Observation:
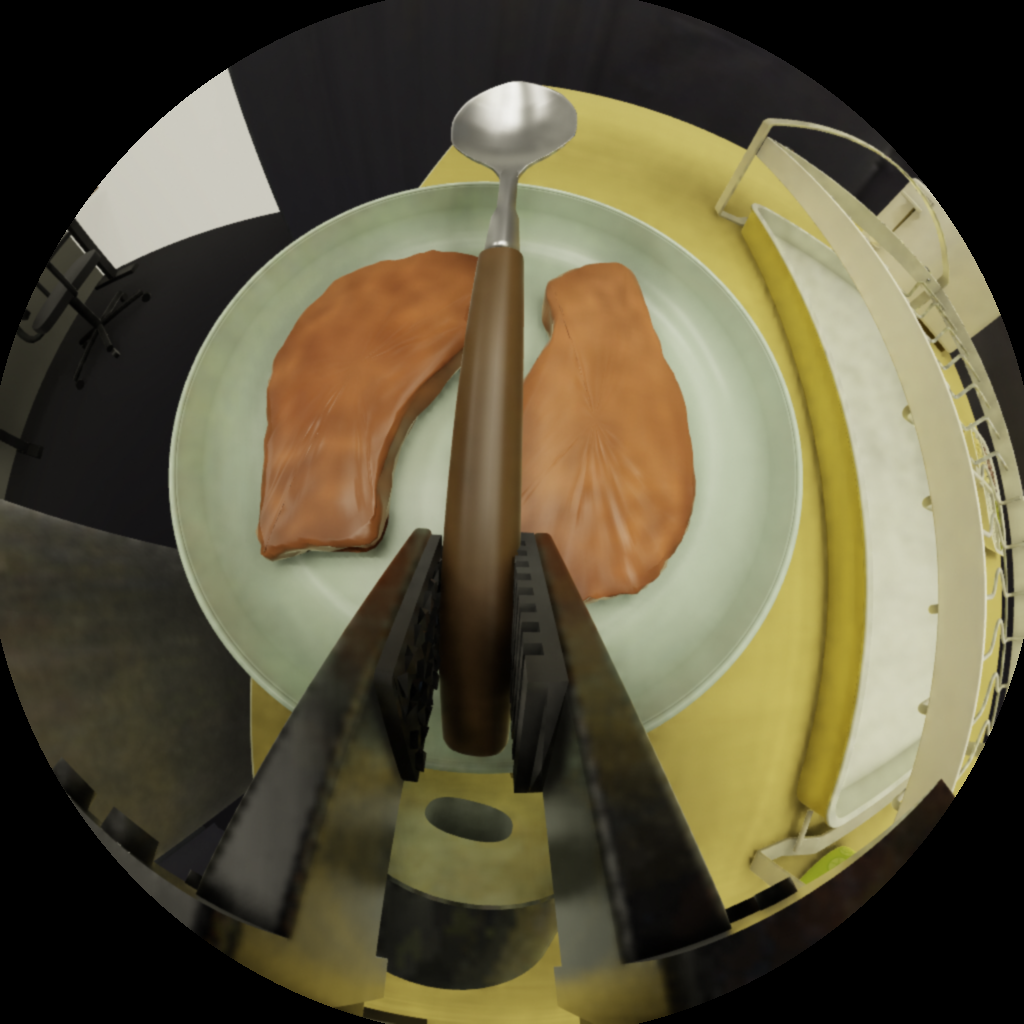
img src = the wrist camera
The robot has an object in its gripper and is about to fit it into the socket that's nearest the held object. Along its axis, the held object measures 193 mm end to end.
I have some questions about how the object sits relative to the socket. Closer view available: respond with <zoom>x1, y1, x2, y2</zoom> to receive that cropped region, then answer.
<zoom>240, 580, 650, 990</zoom>
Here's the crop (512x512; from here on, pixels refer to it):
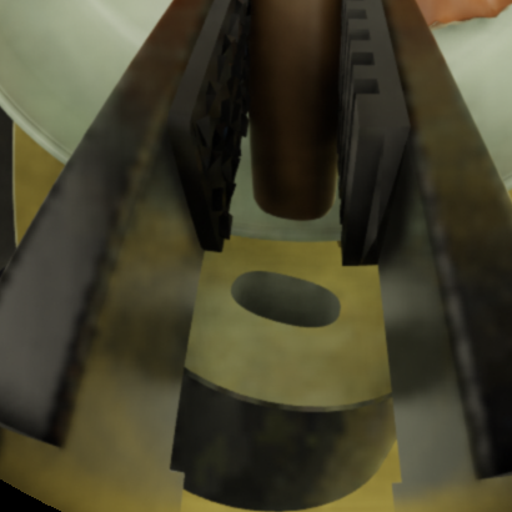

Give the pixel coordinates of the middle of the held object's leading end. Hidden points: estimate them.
(294, 210)

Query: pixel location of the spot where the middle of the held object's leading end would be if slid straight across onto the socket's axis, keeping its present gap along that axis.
(307, 219)

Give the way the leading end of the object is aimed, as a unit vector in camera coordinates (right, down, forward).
[-0.05, 1.00, -0.02]

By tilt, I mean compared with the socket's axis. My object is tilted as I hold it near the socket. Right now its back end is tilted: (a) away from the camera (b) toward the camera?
b

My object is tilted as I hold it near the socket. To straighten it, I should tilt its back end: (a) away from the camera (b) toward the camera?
a

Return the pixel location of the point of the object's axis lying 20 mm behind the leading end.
(296, 102)

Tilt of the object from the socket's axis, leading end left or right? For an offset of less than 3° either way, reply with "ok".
right

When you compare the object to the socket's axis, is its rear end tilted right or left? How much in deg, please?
10° left

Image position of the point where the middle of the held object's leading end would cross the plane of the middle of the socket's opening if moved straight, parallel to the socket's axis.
(274, 287)

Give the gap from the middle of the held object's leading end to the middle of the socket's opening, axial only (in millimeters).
17

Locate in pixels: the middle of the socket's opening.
(286, 297)

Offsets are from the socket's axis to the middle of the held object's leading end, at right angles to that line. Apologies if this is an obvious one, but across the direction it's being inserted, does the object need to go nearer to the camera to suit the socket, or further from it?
nearer

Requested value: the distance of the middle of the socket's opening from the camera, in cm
8.5 cm
